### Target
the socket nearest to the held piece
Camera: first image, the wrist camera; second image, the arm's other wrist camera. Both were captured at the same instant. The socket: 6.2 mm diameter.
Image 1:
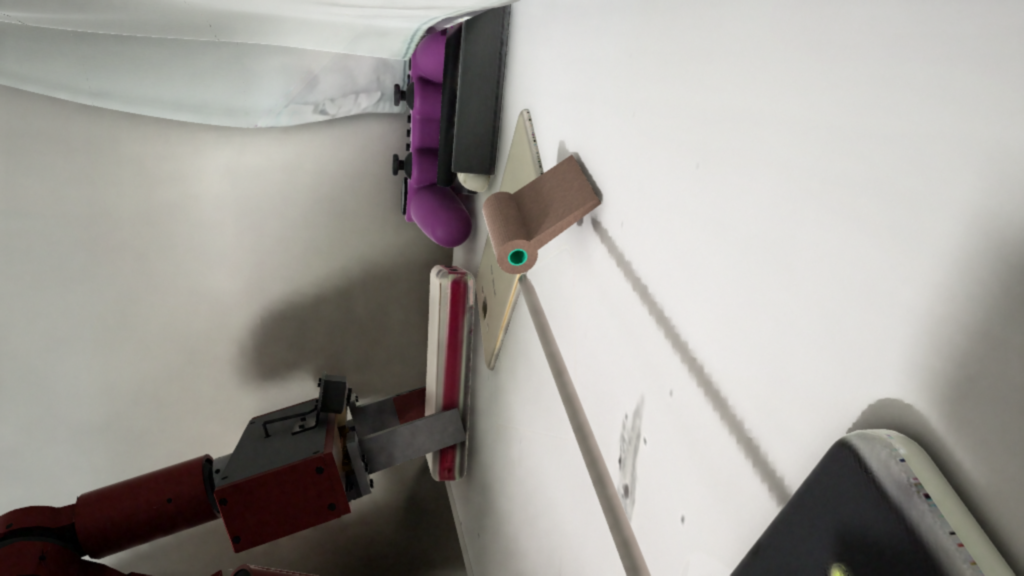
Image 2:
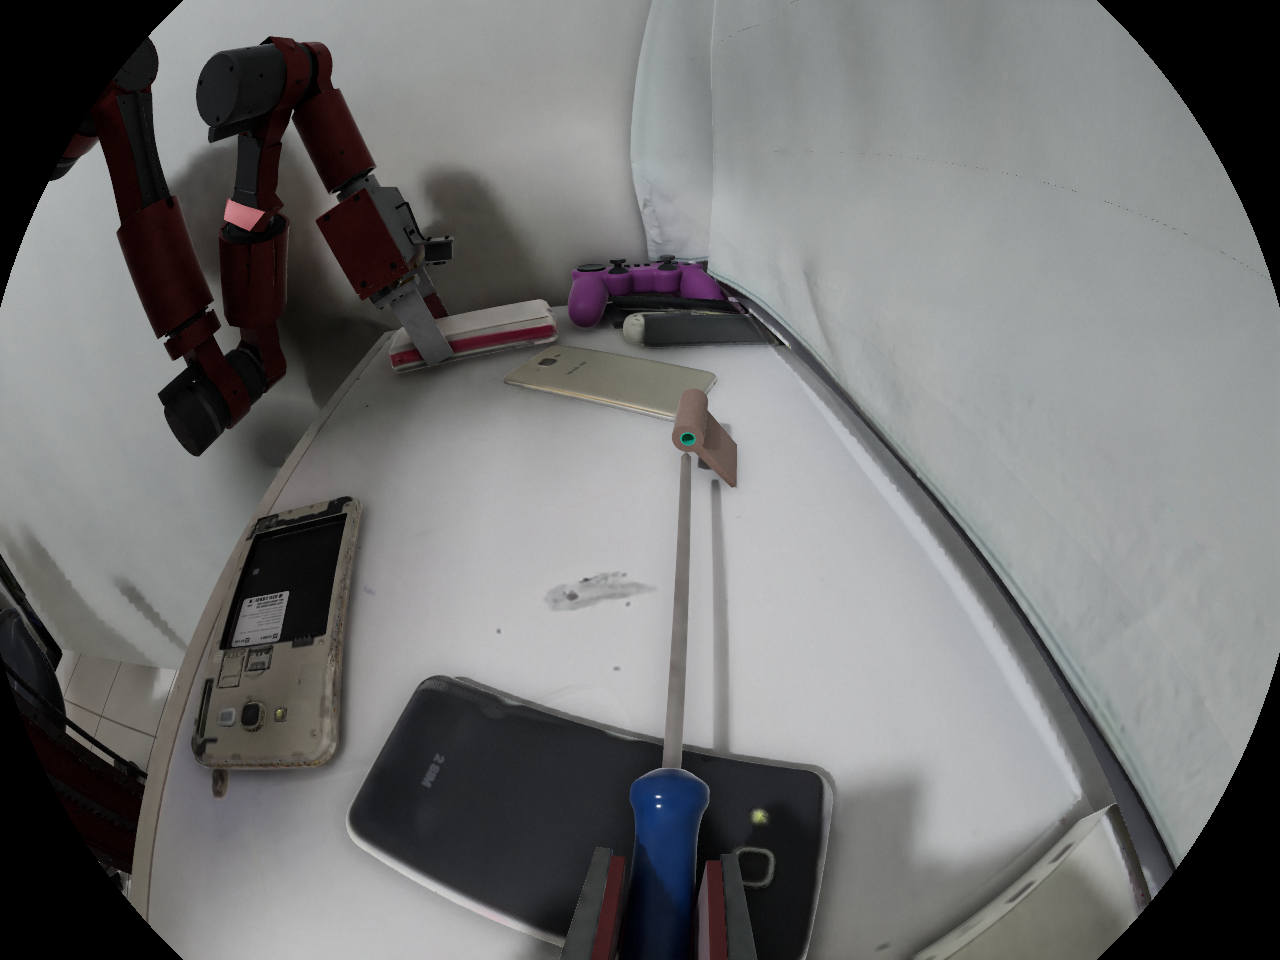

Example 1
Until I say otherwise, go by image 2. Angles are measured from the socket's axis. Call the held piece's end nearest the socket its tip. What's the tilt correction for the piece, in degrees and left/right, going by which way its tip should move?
5° right
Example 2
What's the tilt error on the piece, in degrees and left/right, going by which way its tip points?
5° left
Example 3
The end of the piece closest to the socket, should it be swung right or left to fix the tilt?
It should be swung right.
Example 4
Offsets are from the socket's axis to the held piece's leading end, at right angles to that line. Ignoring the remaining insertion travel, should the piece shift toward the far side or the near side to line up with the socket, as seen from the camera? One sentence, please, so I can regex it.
It should shift toward the far side.
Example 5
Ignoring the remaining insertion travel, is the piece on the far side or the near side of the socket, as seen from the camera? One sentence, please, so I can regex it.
It is on the near side.
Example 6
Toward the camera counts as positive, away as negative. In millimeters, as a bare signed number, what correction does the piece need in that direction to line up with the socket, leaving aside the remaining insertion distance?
-0.7
